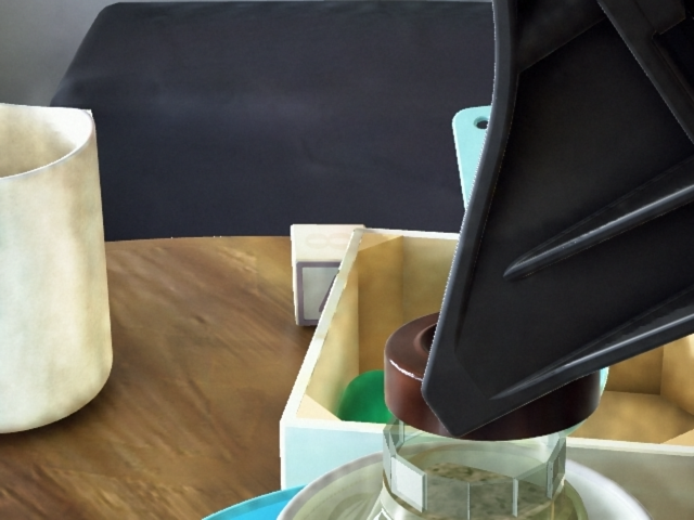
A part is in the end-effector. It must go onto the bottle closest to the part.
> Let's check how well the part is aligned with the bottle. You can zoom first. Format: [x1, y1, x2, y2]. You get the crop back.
[274, 100, 694, 520]
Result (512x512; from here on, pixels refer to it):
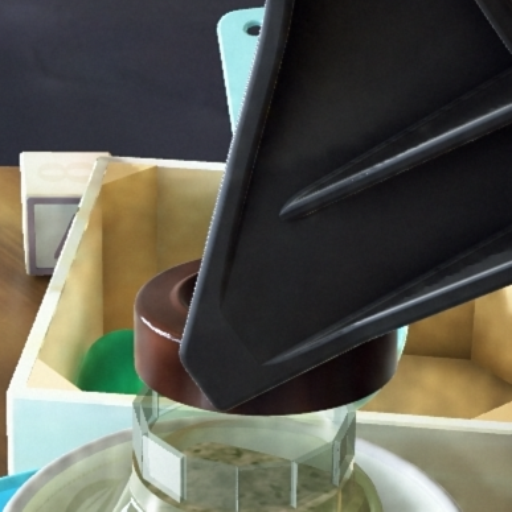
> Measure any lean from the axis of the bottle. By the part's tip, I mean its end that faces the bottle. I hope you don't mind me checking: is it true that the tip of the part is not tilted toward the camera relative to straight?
No
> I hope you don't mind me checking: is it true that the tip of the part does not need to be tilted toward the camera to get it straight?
Yes
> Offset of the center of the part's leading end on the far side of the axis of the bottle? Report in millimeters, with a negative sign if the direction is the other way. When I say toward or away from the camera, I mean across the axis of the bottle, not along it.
-4
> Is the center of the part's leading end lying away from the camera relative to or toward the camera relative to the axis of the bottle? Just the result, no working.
toward
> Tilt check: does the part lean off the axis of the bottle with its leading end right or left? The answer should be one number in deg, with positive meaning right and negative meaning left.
1
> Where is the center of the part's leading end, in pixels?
(265, 361)
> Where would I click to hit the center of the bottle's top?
(243, 406)
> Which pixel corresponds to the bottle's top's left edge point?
(132, 403)
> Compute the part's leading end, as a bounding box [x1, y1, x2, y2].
[134, 311, 397, 416]
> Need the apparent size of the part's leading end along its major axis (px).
262 px
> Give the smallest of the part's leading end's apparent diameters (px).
105 px
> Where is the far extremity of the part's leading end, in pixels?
(266, 311)
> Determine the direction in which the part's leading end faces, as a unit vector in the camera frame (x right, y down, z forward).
[0.03, 0.94, 0.34]
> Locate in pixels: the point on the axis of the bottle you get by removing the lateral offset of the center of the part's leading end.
(244, 349)
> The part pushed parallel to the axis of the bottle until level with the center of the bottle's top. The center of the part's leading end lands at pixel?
(264, 419)
